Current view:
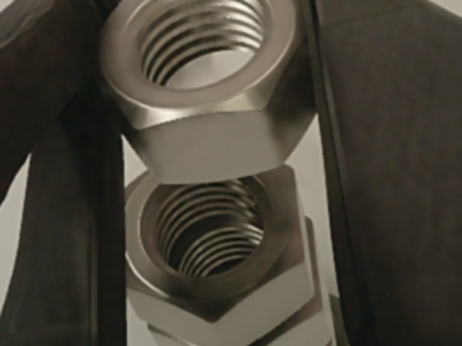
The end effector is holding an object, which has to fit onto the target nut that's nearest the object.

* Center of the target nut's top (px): [203, 217]
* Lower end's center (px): [220, 102]
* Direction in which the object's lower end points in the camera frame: [0.28, 0.69, 0.67]
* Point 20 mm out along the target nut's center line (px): [167, 124]
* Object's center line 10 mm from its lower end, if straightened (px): [203, 47]
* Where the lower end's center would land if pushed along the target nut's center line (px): [245, 178]
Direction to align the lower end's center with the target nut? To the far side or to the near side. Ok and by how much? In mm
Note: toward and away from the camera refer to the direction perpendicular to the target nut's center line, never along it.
Near side, 3.5 mm
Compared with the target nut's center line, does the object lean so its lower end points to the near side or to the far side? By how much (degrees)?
Near side, 4 degrees
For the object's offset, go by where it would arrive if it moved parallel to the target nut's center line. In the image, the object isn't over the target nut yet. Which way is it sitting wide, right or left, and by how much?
Right, 6.7 mm
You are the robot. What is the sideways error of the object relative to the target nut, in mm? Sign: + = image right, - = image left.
+6.7 mm
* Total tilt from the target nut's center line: 4 degrees
